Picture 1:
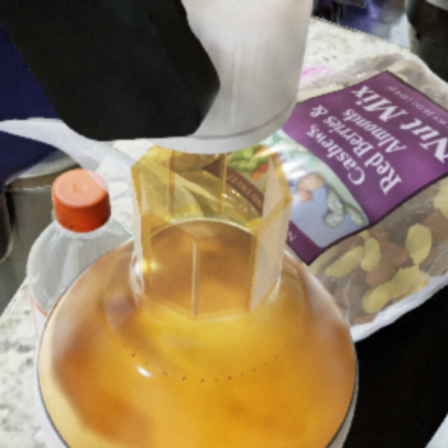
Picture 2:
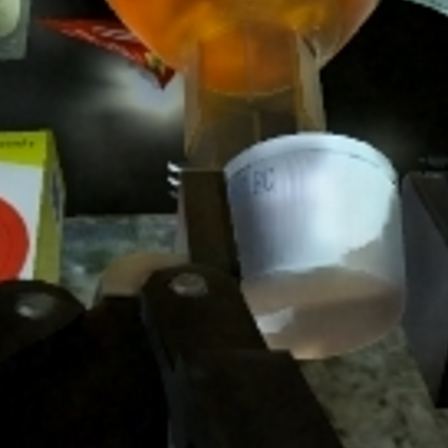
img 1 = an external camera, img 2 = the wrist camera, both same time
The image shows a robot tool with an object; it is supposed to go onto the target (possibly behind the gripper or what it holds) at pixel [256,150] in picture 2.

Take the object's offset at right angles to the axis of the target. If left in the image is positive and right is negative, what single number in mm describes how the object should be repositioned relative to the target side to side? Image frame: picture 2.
+8.0 mm
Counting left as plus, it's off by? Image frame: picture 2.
-8.0 mm
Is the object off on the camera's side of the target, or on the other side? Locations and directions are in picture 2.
the camera's side
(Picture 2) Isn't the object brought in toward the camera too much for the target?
Yes
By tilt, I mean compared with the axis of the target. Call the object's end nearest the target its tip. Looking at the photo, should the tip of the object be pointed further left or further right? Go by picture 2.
It should be pointed further left.
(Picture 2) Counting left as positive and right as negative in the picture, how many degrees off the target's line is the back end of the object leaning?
2.4°
